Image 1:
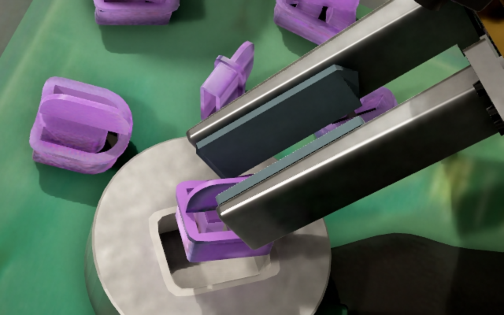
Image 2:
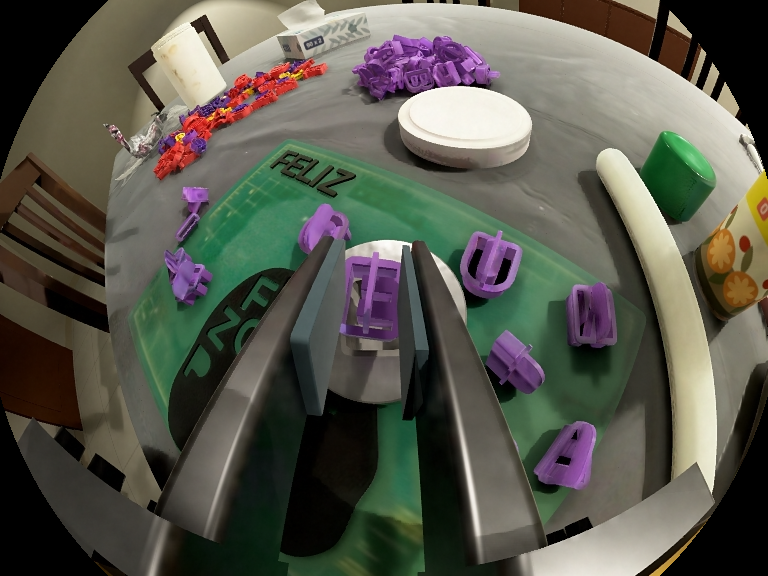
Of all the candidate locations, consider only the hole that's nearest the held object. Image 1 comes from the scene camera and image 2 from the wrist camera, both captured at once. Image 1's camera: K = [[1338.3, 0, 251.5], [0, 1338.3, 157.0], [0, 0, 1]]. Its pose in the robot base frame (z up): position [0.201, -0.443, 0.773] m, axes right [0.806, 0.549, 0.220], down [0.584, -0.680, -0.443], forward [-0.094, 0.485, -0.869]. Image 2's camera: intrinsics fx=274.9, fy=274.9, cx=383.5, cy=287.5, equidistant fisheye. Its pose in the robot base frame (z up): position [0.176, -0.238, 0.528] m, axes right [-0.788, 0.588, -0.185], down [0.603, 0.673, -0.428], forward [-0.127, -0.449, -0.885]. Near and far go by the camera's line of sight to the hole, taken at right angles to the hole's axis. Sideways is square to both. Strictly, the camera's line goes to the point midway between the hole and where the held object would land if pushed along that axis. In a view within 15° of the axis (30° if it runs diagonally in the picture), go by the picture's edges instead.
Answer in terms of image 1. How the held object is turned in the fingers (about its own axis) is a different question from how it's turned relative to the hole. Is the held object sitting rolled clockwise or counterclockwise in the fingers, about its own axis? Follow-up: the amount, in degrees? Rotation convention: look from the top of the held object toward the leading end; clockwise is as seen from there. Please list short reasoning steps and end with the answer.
Across its leading end, its midline runs from (180, 236) to (262, 228)
Square in the fingers, that would run from (181, 238) to (261, 225)
So it's rolled about 4° clockwise
Final answer: 4° clockwise
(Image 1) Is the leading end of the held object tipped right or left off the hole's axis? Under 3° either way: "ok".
right
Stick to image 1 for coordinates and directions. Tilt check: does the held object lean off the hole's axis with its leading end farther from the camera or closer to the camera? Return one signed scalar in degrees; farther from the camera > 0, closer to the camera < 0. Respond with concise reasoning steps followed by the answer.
If it were straight, the held object would be seen about 26° from end-on
It's seen about 39° from end-on
Its top leans 39 - 26 = 13° farther from the camera, so its leading end points closer to the camera
Final answer: -13
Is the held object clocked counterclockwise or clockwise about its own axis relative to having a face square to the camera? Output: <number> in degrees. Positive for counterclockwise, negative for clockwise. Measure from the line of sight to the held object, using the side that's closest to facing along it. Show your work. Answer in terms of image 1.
Across its leading end, its midline runs from (180, 236) to (262, 228)
Square to the camera, that would run from (181, 220) to (263, 244)
So it's rolled about 27° counterclockwise
Final answer: 27
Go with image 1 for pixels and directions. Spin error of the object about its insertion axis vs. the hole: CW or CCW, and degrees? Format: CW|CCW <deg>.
CW 5
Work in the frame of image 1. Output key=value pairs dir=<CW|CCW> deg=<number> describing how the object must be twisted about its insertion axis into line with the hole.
dir=CCW deg=5
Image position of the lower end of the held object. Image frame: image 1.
(222, 232)
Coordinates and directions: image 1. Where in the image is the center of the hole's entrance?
(214, 243)
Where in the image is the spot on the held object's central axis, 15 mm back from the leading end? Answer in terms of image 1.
(232, 198)
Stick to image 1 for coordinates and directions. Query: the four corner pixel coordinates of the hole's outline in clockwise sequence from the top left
(153, 215), (250, 196), (275, 270), (175, 292)
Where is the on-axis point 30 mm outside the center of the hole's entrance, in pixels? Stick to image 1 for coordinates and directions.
(236, 198)
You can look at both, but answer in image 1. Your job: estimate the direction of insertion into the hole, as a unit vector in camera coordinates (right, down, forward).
[-0.22, 0.44, 0.87]
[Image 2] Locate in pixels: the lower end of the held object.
(371, 306)
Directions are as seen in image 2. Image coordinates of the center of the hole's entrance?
(376, 312)
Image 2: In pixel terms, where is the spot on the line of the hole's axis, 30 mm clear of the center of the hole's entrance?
(354, 276)
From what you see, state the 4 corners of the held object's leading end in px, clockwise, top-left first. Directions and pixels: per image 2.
(351, 274), (399, 280), (392, 342), (340, 335)
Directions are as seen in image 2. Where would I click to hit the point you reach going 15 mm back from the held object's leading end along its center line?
(371, 291)
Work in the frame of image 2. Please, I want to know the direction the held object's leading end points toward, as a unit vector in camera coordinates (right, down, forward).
[-0.05, 0.39, 0.92]
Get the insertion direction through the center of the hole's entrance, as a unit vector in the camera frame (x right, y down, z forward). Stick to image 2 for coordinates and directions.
[0.19, 0.43, 0.88]
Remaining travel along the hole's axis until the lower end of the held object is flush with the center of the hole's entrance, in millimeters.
8.0 mm
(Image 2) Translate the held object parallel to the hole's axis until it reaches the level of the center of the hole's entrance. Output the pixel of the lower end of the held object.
(375, 314)
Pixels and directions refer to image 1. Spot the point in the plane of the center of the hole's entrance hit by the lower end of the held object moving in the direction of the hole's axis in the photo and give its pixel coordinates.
(216, 243)
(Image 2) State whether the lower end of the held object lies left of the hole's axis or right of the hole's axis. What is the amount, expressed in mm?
0.6 mm left
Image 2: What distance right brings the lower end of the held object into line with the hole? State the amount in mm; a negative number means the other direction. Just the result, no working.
0.6
